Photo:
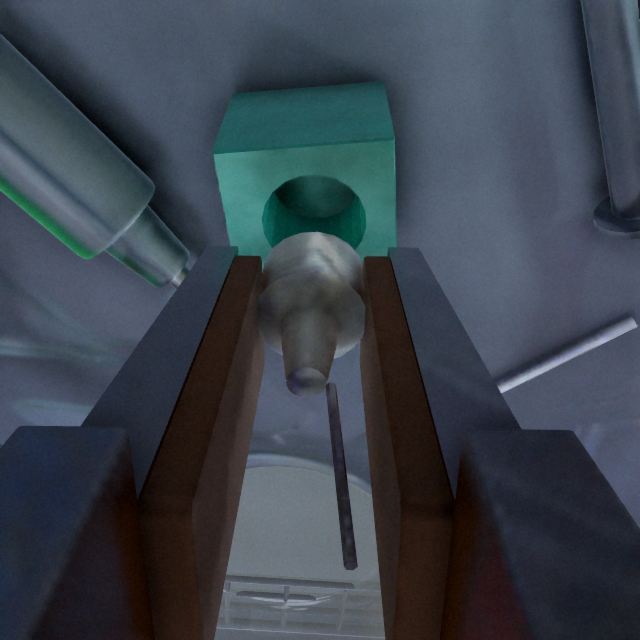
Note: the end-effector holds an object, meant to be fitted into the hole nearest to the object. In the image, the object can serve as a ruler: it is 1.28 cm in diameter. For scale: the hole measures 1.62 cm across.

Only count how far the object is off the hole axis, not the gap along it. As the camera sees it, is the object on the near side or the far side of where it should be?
the near side
